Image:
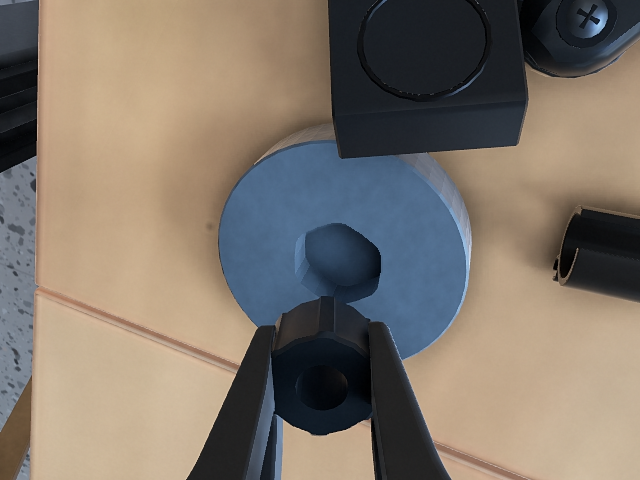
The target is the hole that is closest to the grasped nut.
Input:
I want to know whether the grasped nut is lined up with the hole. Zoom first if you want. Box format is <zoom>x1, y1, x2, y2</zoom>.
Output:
<zoom>240, 190, 490, 440</zoom>
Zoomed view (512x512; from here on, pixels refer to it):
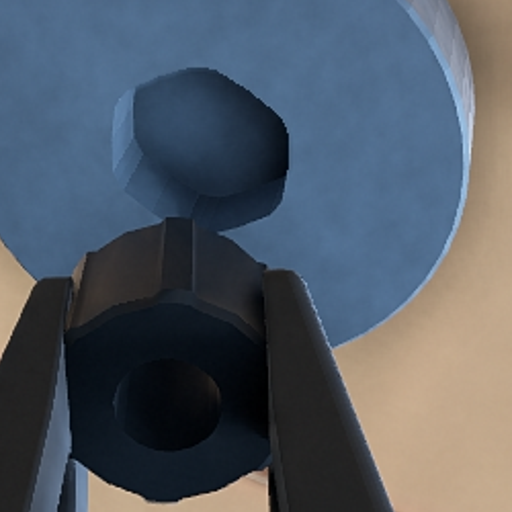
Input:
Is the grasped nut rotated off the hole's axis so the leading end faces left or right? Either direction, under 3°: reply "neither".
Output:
left
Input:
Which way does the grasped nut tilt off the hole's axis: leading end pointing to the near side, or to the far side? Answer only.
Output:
far side
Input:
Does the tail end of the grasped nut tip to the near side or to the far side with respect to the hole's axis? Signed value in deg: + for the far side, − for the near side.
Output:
-10
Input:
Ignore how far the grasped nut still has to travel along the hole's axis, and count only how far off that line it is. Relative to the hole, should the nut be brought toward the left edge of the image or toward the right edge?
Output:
It should be brought toward the left edge.
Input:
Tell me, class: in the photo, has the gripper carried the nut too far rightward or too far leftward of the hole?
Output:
It has carried it too far rightward.
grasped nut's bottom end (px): [173, 312]
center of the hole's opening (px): [198, 154]
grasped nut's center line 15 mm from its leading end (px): [168, 400]
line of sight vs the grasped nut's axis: 30°
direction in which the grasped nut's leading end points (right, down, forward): [0.03, -0.35, 0.94]
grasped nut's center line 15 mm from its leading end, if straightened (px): [130, 412]
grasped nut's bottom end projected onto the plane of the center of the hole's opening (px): [236, 161]
